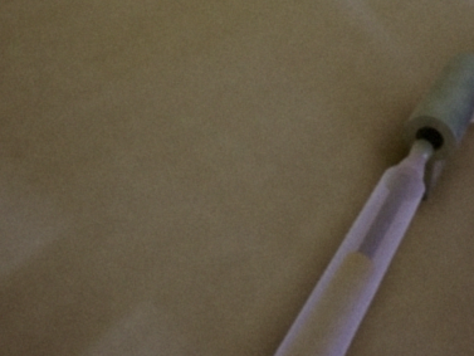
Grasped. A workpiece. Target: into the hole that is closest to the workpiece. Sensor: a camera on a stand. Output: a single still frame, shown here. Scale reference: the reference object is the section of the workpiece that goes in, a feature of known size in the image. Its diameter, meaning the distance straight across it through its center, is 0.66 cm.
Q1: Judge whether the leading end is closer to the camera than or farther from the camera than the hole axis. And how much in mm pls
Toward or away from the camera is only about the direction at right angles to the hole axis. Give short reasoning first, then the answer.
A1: Leading end at [423, 147], hole at [429, 138]
Gap along the axis ≈ 2.1 mm
Pushed straight in, it lands at [425, 143]
Its miss has a component of 5.4 px farther from the camera
Scale that way ≈ 2.93 px/mm
Offset = 5.4 / 2.93 = 1.8 mm
So: farther, 1.8 mm
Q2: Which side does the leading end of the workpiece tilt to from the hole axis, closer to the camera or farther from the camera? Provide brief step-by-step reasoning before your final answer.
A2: If it were straight, the workpiece would be seen about 41° from end-on
It's seen about 38° from end-on
Its rear end leans 41 - 38 = 3° closer to the camera, so its leading end points farther from the camera
So: farther
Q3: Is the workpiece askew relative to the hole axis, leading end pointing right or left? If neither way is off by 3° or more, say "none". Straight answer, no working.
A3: none
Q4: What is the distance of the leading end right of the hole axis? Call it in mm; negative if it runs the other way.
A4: -0.2
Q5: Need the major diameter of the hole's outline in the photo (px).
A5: 30 px
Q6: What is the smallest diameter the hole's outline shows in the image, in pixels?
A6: 22 px
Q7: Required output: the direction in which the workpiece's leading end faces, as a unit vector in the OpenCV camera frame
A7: [0.47, -0.50, 0.73]
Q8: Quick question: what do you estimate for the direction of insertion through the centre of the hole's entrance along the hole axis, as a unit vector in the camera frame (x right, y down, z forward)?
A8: [0.49, -0.53, 0.69]
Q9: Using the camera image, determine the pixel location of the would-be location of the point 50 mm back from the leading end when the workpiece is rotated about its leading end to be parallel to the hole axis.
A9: [341, 291]
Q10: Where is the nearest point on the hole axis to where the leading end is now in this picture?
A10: [426, 143]
